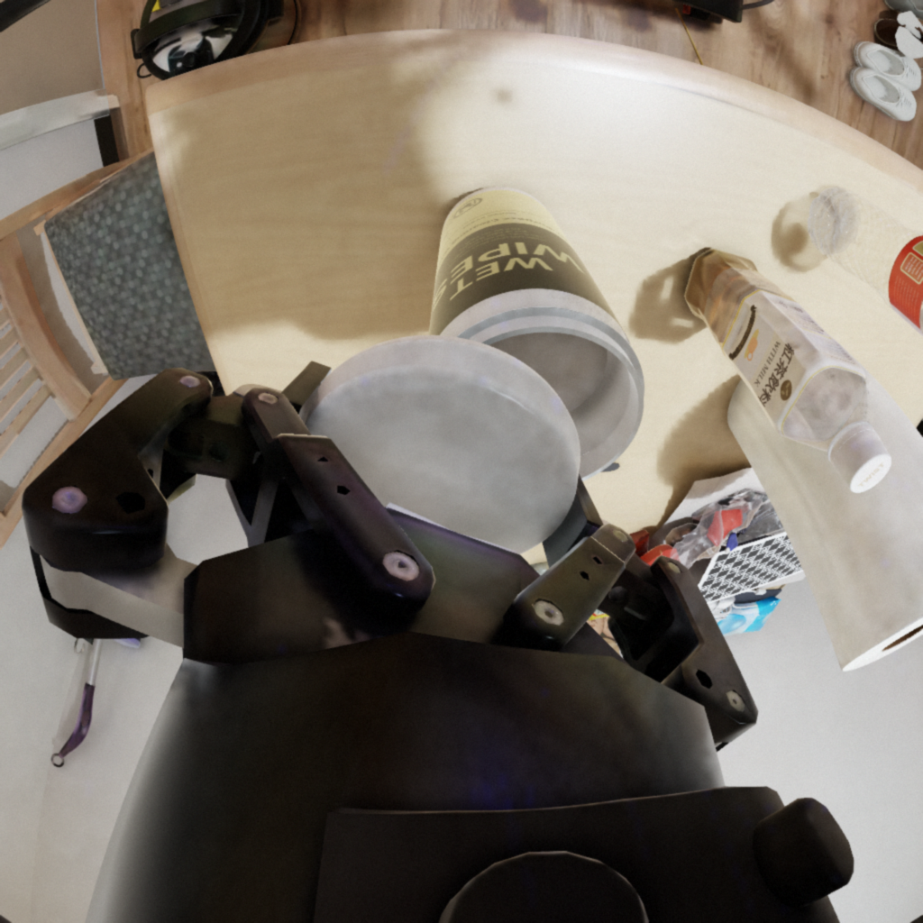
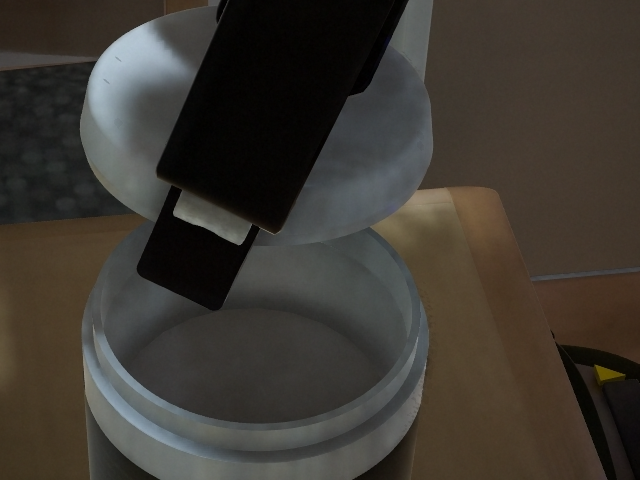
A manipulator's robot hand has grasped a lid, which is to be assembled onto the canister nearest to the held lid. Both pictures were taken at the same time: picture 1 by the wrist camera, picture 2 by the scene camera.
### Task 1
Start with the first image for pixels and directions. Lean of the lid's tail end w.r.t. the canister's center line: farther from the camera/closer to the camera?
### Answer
Closer
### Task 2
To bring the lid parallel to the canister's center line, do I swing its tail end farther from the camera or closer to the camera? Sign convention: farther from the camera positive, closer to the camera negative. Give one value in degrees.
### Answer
3
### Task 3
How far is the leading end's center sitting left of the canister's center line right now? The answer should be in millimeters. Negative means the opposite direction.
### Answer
33
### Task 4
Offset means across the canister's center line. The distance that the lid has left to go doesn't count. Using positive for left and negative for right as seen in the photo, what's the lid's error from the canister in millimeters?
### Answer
+33 mm
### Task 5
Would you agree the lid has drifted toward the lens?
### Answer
Yes
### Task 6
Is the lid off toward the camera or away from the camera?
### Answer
toward the camera
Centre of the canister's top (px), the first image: (539, 423)
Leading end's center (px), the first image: (440, 455)
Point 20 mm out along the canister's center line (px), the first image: (545, 464)
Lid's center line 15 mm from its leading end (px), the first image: (433, 490)
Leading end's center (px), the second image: (257, 139)
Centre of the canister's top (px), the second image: (257, 301)
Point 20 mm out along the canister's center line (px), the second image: (258, 239)
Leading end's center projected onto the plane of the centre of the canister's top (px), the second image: (255, 204)
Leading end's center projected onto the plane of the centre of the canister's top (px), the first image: (443, 411)
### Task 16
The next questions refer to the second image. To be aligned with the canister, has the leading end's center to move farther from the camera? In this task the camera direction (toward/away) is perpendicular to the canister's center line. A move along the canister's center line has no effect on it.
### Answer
No
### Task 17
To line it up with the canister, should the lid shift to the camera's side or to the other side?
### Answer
the camera's side
